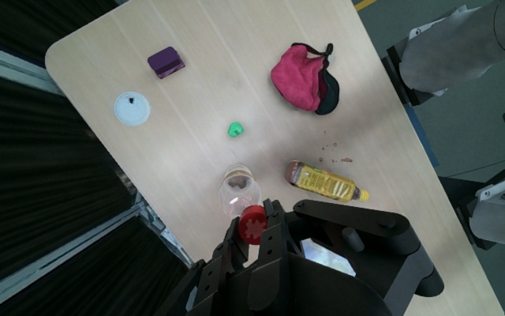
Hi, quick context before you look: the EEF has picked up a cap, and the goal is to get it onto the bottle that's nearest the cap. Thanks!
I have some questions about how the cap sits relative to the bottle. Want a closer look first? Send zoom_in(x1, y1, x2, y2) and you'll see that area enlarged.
zoom_in(180, 170, 280, 270)
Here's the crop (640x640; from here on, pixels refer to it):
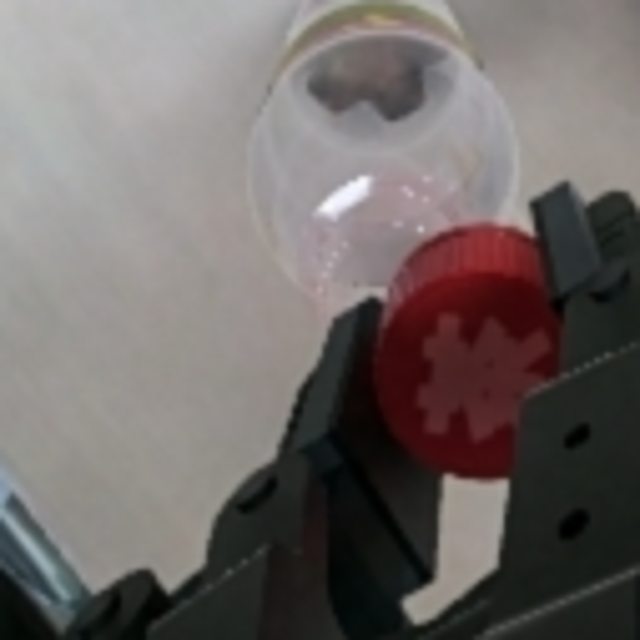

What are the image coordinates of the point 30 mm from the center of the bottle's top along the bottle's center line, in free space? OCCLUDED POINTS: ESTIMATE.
[404, 406]

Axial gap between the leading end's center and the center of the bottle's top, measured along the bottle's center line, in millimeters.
14 mm

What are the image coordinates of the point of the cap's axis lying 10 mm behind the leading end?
[484, 356]

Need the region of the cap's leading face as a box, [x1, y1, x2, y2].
[382, 222, 586, 419]

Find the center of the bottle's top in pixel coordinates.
[395, 300]

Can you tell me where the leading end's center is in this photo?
[484, 321]

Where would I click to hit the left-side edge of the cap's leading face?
[384, 337]

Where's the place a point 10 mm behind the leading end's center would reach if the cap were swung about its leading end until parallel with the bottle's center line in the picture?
[493, 356]

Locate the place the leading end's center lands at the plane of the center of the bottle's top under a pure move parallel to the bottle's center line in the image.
[473, 280]

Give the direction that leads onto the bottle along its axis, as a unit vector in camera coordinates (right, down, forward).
[-0.11, -0.07, 0.99]

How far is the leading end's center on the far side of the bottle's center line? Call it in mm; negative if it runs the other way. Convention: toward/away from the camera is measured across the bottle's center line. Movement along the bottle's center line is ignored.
-1

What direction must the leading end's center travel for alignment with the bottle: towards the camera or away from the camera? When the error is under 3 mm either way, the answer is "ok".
ok

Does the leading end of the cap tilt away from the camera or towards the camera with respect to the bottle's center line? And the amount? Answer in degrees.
1 degree away
